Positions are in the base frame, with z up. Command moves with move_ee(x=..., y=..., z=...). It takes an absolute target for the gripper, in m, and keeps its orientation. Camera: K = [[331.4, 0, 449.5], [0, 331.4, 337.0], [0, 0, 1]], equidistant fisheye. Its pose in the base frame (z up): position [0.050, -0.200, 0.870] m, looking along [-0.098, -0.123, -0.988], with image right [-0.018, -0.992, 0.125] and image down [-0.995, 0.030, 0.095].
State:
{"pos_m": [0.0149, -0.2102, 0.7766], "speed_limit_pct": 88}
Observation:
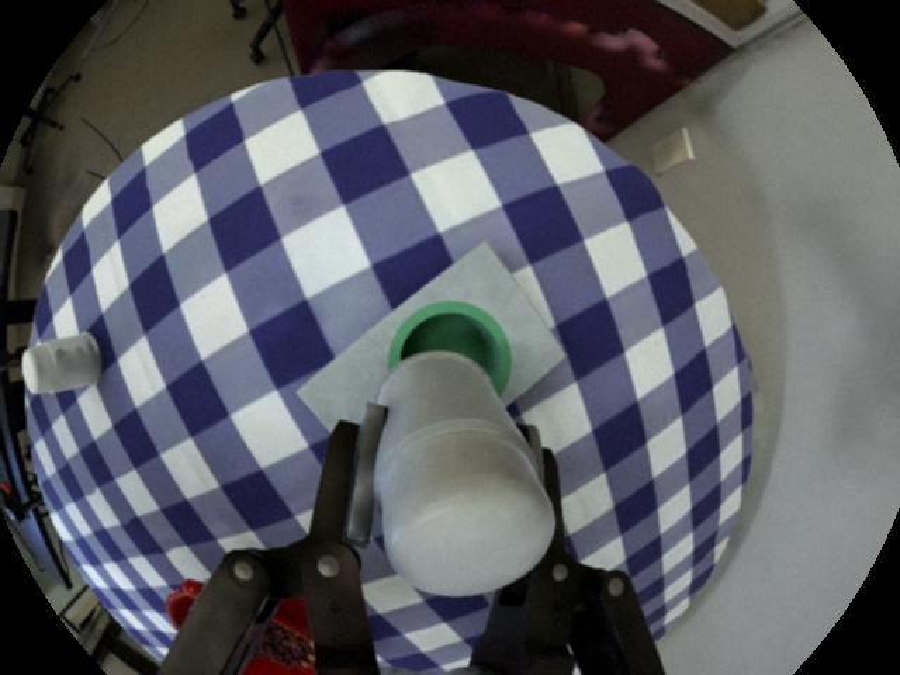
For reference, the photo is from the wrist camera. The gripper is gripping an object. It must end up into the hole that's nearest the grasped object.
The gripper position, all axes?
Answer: [0.0149, -0.2102, 0.7766]

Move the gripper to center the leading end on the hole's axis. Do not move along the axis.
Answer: move_ee(x=0.0263, y=-0.2195, z=0.7766)
